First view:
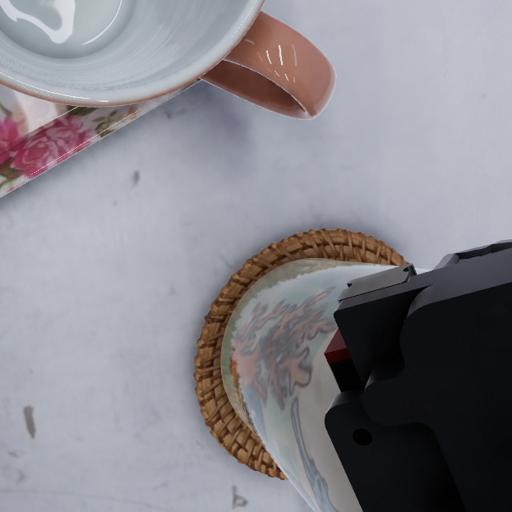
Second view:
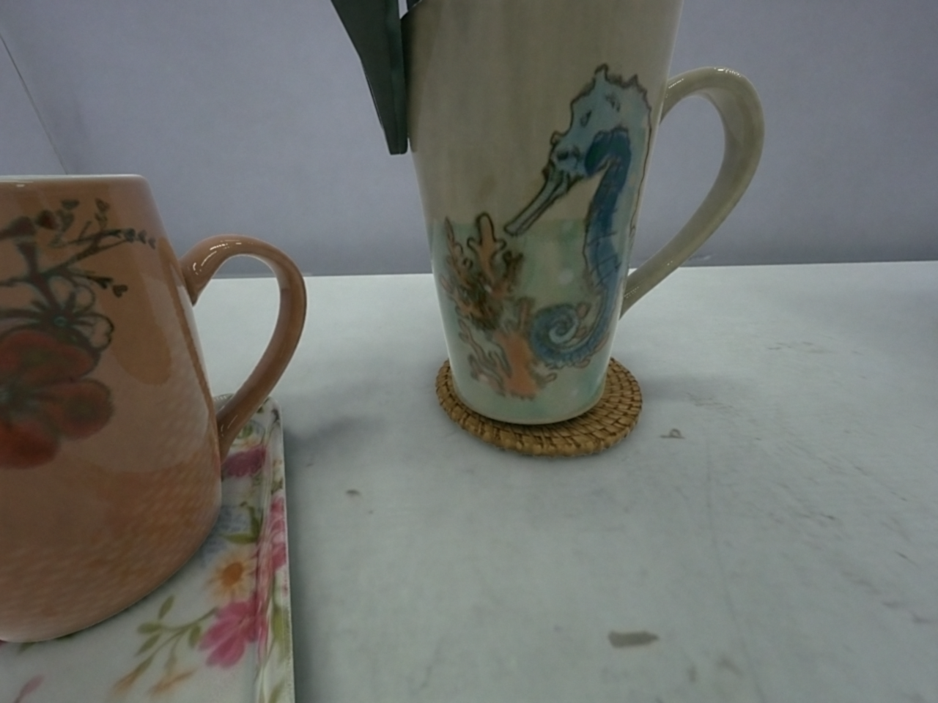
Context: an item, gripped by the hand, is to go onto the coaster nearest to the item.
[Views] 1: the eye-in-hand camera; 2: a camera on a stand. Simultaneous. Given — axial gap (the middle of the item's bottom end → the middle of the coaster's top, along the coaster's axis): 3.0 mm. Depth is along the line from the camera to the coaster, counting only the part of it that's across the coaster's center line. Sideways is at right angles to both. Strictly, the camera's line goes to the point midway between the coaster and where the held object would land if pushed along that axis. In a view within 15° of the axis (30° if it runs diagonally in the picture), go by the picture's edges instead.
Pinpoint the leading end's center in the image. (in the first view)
[309, 351]

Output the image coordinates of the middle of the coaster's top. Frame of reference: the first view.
[325, 363]

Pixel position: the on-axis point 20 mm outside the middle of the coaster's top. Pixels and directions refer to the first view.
[347, 380]

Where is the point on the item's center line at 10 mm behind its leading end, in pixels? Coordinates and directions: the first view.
[320, 357]

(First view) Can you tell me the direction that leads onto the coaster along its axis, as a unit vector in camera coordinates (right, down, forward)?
[-0.36, -0.17, 0.92]

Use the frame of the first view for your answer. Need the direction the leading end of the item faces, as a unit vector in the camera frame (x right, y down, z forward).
[-0.39, -0.10, 0.91]

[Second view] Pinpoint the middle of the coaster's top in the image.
[537, 375]

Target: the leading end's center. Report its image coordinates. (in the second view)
[526, 379]

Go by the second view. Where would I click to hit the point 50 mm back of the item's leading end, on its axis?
[526, 285]

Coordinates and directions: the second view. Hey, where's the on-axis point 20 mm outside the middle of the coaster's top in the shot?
[541, 343]

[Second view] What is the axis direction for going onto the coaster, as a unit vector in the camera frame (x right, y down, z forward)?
[0.00, 0.88, 0.47]

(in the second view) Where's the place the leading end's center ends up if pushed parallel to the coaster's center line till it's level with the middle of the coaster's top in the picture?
[525, 384]

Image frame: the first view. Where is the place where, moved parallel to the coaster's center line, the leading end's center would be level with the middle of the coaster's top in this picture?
[306, 348]

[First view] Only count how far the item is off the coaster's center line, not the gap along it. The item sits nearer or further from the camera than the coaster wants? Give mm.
Nearer, 11 mm.

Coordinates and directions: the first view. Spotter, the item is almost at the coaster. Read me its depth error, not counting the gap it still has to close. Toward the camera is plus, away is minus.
+11 mm

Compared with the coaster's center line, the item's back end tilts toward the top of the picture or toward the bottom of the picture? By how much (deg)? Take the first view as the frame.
Up, 4°

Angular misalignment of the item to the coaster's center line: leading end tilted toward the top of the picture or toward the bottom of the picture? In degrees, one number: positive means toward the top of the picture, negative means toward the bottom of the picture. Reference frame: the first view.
-4

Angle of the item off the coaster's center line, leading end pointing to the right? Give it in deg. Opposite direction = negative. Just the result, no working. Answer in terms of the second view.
4

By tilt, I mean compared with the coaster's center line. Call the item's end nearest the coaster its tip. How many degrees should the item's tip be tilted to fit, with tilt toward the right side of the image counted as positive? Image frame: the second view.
-4°
